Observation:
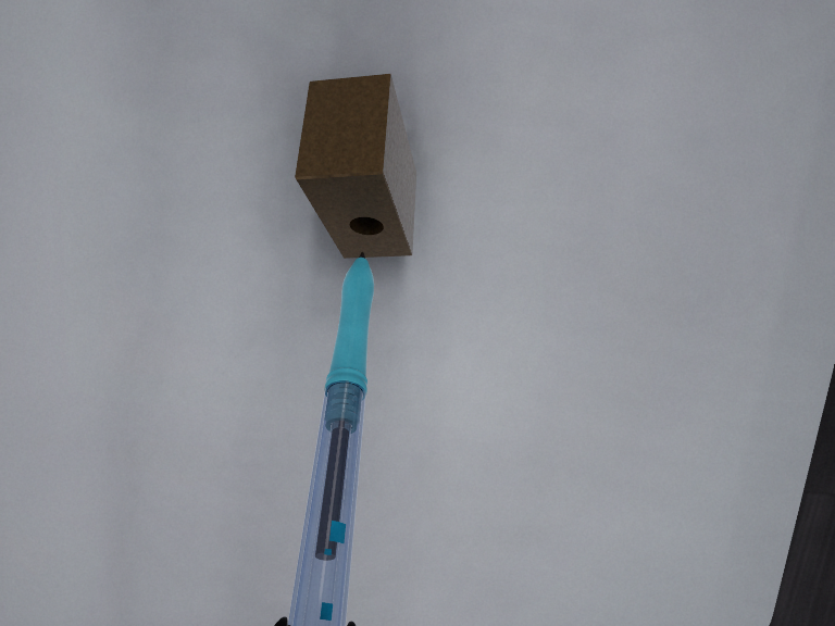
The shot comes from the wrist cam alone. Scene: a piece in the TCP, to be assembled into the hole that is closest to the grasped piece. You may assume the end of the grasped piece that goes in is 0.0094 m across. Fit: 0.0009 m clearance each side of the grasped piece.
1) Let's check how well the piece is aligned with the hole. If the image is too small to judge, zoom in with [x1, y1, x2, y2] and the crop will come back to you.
[300, 200, 490, 390]
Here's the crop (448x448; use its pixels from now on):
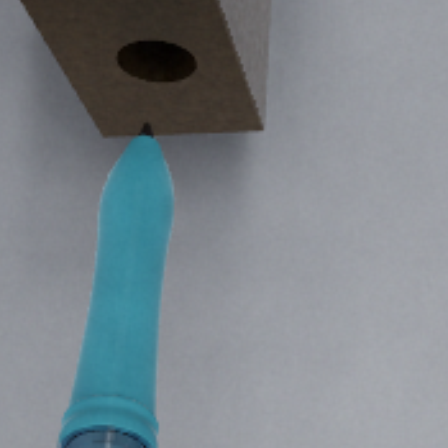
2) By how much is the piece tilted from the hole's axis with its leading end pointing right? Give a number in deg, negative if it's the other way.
1
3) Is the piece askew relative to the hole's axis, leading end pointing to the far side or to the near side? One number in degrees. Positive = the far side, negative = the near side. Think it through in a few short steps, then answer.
If it were straight, the piece would be seen about 62° from end-on
It's seen about 39° from end-on
Its back end leans 62 - 39 = 23° to the near side, so its leading end points to the far side
=> 23
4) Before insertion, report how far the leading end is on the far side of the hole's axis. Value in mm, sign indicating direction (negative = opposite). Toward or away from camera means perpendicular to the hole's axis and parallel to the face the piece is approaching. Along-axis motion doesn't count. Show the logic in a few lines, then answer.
Leading end at (147, 122), hole at (156, 61)
Gap along the axis ≈ 10.8 mm
Pushed straight in, it lands at (154, 53)
Its miss has a component of 7.9 px to the near side
Scale that way ≈ 3.73 px/mm
Offset = 7.9 / 3.73 = 2.1 mm
=> -2.1
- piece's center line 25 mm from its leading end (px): (131, 253)
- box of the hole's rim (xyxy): [116, 40, 196, 82]
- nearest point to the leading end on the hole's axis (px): (150, 130)
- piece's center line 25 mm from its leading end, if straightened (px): (132, 295)
